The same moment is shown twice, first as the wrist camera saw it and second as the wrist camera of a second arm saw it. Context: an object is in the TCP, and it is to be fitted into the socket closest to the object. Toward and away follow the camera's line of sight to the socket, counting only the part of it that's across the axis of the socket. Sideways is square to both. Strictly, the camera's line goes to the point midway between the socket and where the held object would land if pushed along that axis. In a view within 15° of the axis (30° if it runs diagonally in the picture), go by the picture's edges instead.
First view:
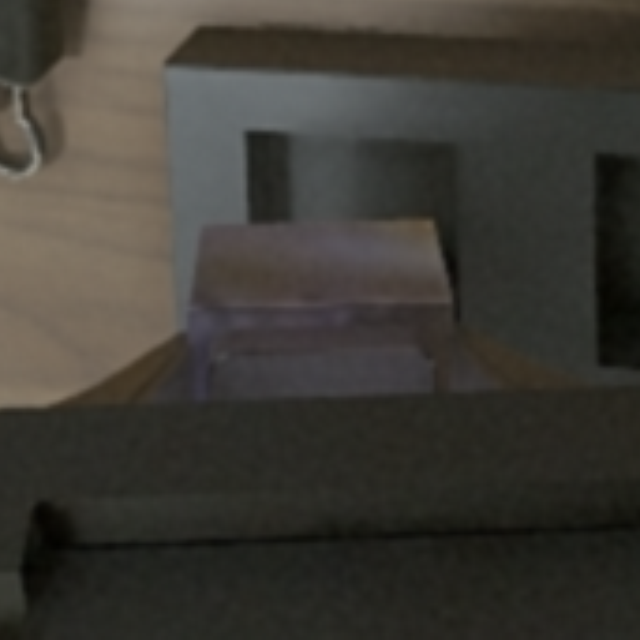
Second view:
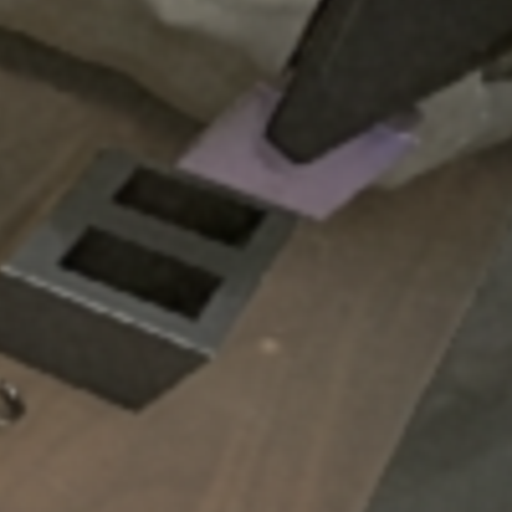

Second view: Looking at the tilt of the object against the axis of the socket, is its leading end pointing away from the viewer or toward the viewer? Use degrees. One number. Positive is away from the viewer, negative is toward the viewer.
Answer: -14
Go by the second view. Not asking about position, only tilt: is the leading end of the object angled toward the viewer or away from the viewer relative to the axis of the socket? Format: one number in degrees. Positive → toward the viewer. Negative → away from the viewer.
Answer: 14
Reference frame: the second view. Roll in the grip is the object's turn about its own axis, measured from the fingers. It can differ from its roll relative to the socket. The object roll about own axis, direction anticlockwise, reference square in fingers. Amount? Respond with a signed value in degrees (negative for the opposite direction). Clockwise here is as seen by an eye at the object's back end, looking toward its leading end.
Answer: -1
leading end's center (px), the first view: [318, 331]
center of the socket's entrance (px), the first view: [351, 238]
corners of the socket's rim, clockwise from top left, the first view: [244, 129], [455, 143], [461, 351], [253, 329]
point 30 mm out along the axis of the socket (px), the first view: [309, 357]
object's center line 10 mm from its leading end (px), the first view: [320, 379]
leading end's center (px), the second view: [242, 188]
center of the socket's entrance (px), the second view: [140, 271]
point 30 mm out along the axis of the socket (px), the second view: [269, 164]
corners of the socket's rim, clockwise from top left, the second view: [89, 224], [225, 277], [195, 322], [55, 265]
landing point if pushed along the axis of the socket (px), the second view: [141, 272]
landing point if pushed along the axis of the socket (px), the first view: [350, 240]
